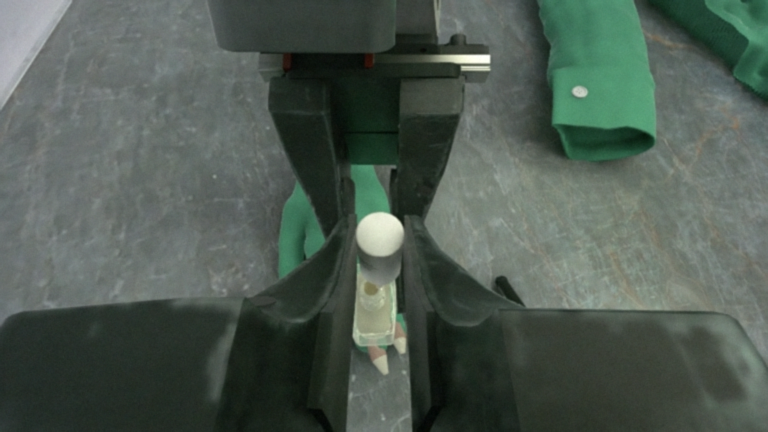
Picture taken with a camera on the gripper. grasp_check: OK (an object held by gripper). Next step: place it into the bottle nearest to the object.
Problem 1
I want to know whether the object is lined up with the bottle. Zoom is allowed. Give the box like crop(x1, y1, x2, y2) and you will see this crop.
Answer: crop(330, 250, 430, 350)
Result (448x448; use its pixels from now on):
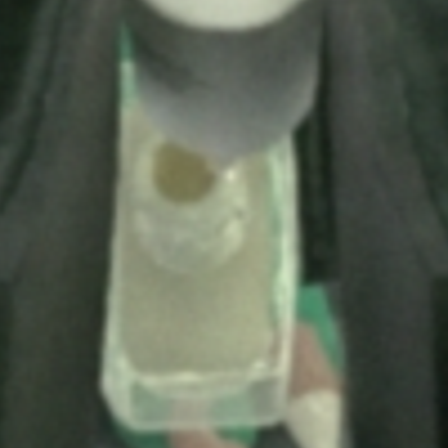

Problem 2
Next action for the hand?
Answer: Tilt the object's top 4 degrees further from the camera, pivoting on its lower end. Shift the object 4.1 mm to the left. Then slide it straight in.

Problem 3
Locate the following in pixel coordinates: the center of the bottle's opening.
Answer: (185, 168)

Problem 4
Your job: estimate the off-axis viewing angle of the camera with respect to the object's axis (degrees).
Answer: 16

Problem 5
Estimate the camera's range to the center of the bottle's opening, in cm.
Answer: 19.1 cm

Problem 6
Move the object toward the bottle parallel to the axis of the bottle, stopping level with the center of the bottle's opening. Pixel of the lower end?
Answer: (227, 168)
